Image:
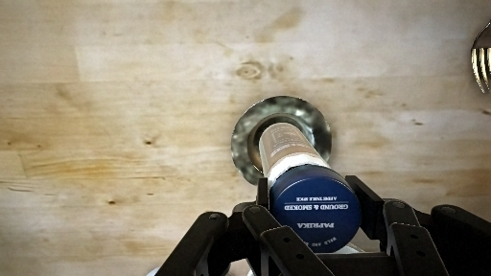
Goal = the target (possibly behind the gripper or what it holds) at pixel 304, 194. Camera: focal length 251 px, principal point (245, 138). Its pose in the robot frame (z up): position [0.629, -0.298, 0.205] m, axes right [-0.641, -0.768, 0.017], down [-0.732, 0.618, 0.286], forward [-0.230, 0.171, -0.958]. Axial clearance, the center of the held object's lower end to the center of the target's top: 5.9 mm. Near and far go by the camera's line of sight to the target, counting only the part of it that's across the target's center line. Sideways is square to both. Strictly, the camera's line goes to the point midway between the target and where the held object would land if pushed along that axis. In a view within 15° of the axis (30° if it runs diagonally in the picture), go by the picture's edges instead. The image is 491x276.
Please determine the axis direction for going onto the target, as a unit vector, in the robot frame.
[0.00, 0.00, -1.00]
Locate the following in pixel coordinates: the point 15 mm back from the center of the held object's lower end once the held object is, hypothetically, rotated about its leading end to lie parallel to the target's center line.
(316, 218)
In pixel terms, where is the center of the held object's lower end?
(309, 204)
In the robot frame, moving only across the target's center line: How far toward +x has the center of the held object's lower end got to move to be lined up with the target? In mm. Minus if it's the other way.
3
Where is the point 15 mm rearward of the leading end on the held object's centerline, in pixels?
(315, 217)
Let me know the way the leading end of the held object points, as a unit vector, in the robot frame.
[-0.06, -0.02, -1.00]
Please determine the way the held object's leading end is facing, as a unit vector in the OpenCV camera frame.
[0.04, -0.26, 0.97]
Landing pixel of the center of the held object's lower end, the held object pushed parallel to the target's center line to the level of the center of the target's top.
(307, 199)
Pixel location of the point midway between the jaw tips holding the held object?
(305, 188)
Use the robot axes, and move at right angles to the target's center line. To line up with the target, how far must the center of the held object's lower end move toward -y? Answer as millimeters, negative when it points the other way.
1
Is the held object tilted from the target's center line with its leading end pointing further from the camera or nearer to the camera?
Further
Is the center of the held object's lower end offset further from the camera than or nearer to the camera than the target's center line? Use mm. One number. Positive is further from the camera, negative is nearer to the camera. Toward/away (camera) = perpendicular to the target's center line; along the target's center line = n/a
4
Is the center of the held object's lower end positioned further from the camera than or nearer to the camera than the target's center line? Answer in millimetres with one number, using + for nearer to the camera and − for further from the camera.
-4
